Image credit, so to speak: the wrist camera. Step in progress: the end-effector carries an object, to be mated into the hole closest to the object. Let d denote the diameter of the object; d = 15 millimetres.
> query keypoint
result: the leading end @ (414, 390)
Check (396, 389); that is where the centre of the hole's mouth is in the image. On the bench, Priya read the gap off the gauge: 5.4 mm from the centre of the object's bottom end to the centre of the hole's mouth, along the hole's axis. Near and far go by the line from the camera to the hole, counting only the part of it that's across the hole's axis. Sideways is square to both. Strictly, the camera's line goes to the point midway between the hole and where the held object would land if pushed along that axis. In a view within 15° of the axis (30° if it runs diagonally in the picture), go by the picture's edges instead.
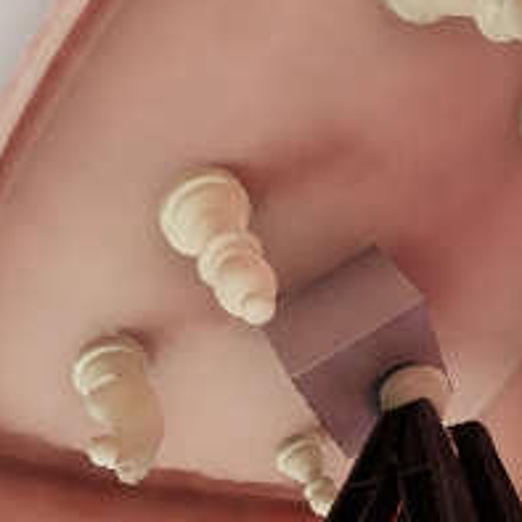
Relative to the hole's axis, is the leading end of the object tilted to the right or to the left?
Right
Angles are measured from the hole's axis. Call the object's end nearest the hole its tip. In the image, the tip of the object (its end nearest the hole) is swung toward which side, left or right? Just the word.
right
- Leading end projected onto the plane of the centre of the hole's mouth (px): (401, 374)
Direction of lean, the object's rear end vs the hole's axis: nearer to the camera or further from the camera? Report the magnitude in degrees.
Nearer, 13°
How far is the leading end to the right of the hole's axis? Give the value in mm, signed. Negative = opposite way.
+3.0
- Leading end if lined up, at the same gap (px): (408, 405)
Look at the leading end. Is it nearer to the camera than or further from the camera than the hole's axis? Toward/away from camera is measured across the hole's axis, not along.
Nearer
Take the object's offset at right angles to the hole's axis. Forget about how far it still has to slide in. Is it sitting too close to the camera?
Yes
